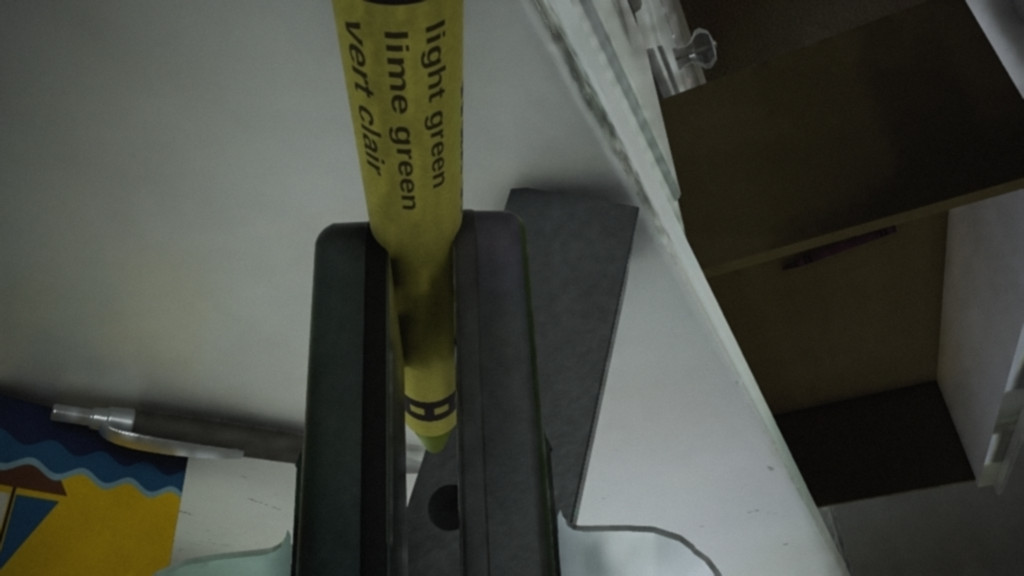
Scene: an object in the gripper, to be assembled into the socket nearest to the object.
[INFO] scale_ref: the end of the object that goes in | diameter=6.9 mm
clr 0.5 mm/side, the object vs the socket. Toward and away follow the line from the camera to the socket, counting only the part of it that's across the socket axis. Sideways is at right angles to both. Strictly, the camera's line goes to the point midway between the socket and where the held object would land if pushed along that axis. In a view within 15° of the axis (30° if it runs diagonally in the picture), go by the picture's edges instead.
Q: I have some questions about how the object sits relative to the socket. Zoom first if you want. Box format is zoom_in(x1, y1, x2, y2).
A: zoom_in(330, 300, 600, 570)
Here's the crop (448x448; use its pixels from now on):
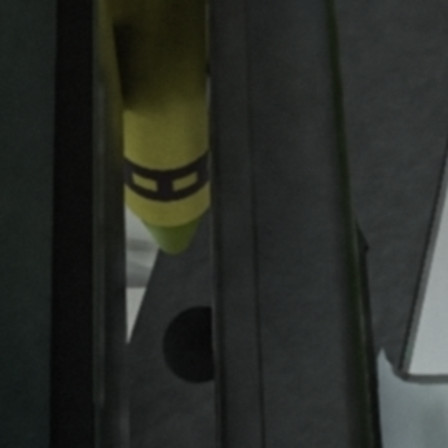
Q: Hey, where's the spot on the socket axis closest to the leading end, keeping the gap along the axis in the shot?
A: [171, 277]
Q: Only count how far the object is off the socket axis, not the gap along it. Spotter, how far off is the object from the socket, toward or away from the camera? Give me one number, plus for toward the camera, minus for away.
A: -3 mm
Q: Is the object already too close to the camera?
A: No
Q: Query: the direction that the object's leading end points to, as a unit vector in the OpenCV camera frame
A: [-0.06, 0.53, 0.85]
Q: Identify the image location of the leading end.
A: [174, 239]
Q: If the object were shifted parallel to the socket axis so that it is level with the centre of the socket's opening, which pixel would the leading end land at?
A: [202, 309]
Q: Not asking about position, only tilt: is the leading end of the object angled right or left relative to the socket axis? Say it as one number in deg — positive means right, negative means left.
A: -5.8
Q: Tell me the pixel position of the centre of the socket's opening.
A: [200, 343]
